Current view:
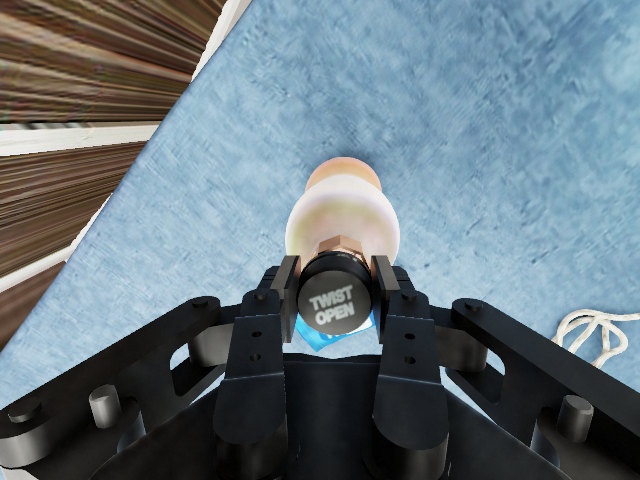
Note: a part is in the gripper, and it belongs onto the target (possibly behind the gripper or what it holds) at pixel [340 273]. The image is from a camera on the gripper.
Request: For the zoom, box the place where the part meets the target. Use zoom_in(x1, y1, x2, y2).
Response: zoom_in(280, 230, 400, 350)
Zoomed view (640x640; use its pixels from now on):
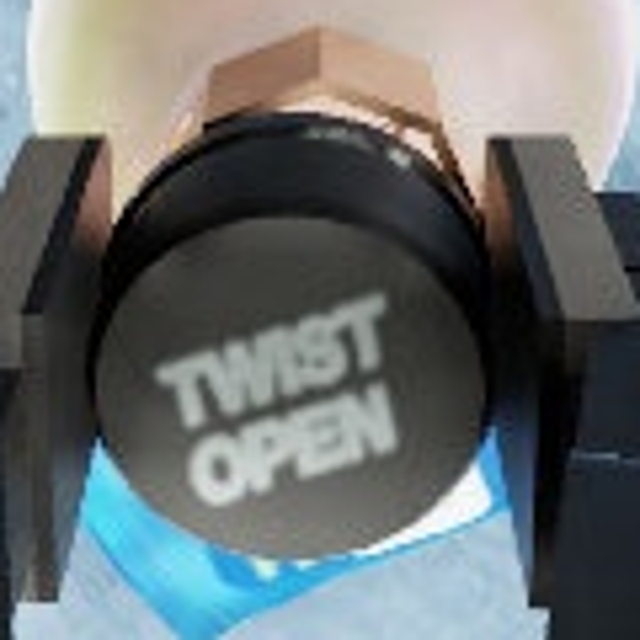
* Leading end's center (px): (297, 294)
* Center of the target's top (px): (322, 231)
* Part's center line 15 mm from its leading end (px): (295, 382)
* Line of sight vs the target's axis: 25°
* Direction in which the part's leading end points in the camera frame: [0.06, -0.32, 0.95]
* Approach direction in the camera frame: [0.05, -0.33, 0.94]
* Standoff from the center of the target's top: 2.0 mm
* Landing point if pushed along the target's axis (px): (297, 283)
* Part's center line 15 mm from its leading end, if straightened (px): (295, 385)
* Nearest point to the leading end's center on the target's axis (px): (322, 242)
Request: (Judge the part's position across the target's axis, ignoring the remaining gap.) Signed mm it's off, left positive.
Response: 2.1 mm
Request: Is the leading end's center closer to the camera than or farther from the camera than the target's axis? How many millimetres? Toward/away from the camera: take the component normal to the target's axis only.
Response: Farther, 4.9 mm
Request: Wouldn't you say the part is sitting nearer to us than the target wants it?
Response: No
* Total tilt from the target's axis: 1°
